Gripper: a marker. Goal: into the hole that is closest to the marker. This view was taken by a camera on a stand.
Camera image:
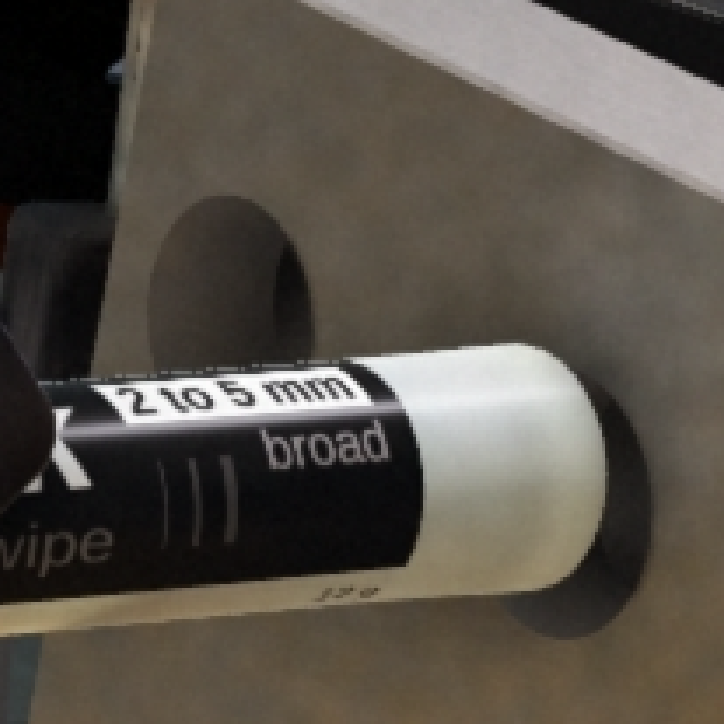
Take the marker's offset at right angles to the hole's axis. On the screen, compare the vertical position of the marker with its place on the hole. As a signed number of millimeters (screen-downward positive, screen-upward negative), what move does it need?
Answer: +3 mm
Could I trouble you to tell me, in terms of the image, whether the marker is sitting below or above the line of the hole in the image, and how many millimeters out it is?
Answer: Above, 3 mm
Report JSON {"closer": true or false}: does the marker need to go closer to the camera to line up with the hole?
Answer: {"closer": false}
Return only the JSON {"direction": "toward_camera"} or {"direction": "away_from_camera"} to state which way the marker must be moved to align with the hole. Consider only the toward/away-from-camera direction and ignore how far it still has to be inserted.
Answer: {"direction": "away_from_camera"}
